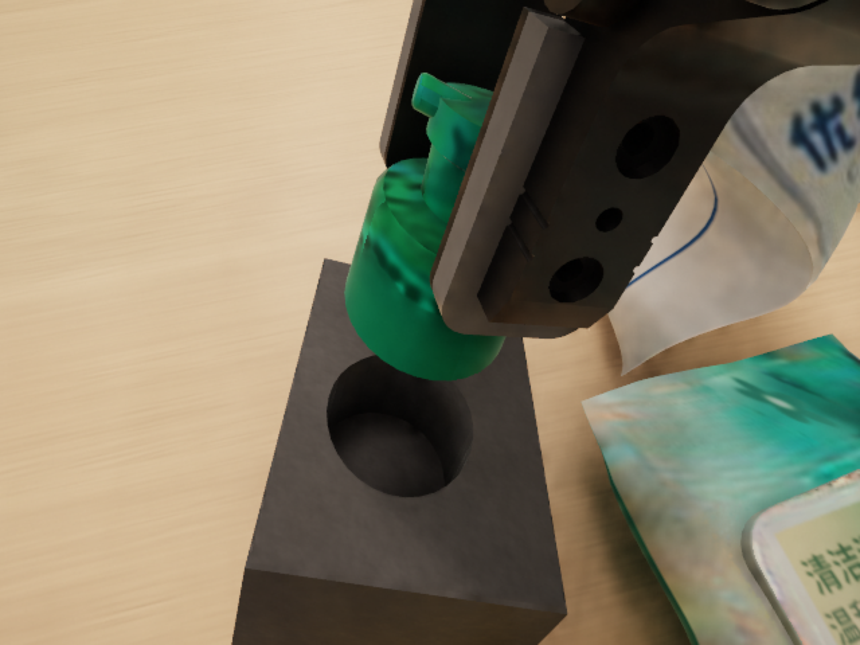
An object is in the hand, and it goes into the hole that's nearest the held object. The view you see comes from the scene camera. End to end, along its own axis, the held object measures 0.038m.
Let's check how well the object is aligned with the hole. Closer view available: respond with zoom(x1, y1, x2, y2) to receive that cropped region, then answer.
zoom(120, 215, 550, 645)
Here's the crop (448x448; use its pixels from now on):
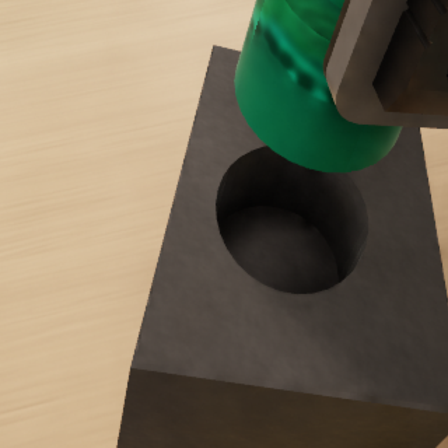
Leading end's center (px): (320, 96)
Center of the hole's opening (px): (294, 211)
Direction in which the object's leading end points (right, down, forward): [-0.27, 0.73, 0.62]
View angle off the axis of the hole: 42 deg
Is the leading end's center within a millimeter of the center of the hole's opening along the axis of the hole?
No
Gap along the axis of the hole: 32.1 mm
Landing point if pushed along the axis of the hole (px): (276, 215)
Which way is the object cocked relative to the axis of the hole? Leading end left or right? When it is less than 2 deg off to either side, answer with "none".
none
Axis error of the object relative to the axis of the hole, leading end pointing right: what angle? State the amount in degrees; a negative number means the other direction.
0
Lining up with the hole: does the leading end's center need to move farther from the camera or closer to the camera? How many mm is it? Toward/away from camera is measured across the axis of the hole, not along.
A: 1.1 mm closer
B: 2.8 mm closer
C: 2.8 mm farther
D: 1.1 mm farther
C
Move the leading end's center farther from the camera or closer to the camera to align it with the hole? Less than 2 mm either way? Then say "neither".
Farther
